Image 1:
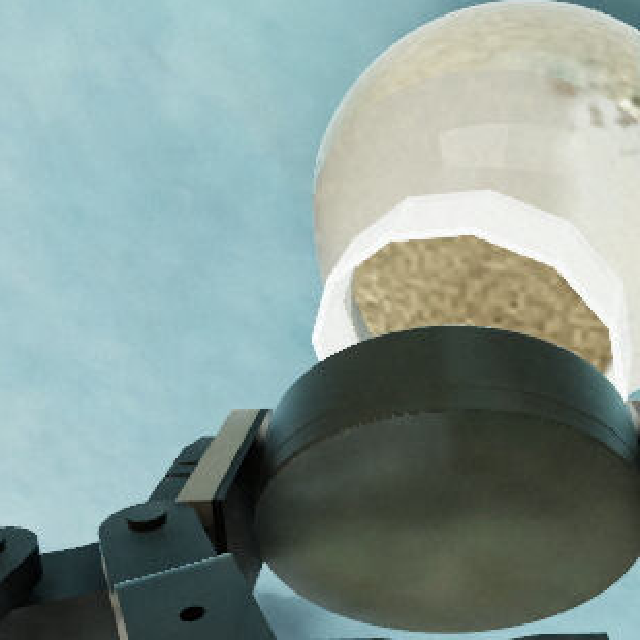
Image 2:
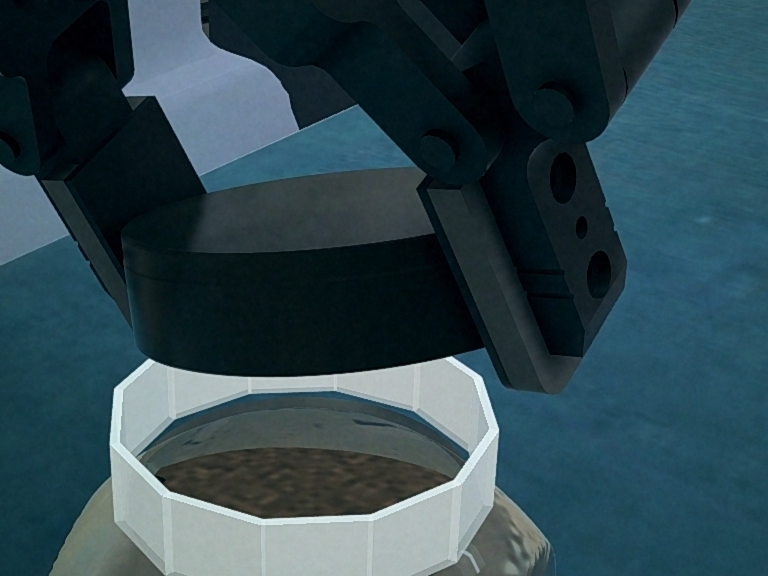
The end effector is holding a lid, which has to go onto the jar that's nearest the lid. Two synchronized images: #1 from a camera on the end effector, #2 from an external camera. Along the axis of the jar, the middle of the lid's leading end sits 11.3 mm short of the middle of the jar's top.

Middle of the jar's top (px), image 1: x=463, y=367
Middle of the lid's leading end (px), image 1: x=450, y=456
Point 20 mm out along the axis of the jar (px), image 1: x=436, y=443
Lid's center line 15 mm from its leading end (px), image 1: x=452, y=529
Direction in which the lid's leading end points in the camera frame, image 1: [-0.01, -0.67, 0.74]
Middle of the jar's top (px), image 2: x=303, y=408
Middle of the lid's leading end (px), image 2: x=349, y=313
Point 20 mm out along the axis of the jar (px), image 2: x=304, y=291
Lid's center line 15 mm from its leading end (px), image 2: x=339, y=217
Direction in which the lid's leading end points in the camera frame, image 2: [0.10, 0.97, 0.23]
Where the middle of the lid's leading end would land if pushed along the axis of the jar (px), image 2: x=348, y=377
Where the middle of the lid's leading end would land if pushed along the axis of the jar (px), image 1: x=464, y=414

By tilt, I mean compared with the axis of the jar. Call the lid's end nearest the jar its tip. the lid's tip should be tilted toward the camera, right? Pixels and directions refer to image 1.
no

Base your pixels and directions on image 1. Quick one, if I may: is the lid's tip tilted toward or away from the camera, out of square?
Toward

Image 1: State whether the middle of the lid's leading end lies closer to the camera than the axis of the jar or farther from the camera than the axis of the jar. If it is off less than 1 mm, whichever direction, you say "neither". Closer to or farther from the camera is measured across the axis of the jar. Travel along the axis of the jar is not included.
Farther

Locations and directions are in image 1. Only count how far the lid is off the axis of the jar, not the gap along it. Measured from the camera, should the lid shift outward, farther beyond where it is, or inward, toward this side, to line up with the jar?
Inward

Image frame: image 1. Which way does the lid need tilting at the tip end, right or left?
Right

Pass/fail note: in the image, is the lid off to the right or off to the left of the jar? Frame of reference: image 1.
Off to the right

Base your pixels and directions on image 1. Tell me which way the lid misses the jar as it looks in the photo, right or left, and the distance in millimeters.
Right, 3.0 millimeters

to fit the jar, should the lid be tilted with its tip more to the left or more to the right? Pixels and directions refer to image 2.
left

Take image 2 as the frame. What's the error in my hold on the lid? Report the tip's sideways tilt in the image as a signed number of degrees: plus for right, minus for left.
7°
